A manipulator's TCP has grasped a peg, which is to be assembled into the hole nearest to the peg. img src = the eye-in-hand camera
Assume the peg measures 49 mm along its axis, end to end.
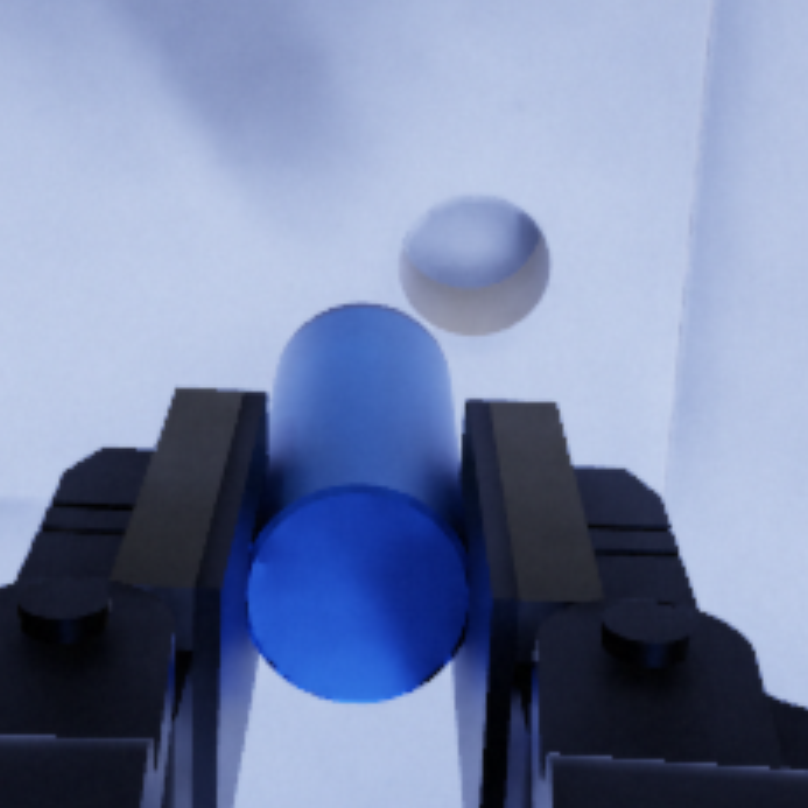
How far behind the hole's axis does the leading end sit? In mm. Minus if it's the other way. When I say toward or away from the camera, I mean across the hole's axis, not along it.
-7

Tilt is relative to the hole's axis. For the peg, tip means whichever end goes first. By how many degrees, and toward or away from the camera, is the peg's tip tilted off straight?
8.4 degrees, away from the camera.

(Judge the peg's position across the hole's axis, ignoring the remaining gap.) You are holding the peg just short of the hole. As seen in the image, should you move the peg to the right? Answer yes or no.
Yes

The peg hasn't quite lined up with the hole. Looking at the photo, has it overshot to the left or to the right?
It has overshot to the left.

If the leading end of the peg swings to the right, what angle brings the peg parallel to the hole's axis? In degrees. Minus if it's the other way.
0.4

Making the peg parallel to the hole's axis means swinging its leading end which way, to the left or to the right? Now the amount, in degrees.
Right, 0.4 deg
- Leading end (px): (362, 386)
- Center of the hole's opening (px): (474, 267)
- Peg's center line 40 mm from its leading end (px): (357, 550)
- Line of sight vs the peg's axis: 17.2 deg
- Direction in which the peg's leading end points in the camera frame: [0.00, -0.24, 0.97]
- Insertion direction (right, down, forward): [0.00, -0.37, 0.93]
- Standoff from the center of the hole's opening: 44 mm
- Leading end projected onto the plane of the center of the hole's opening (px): (366, 215)
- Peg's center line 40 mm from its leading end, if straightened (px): (357, 622)
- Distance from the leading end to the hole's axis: 13 mm
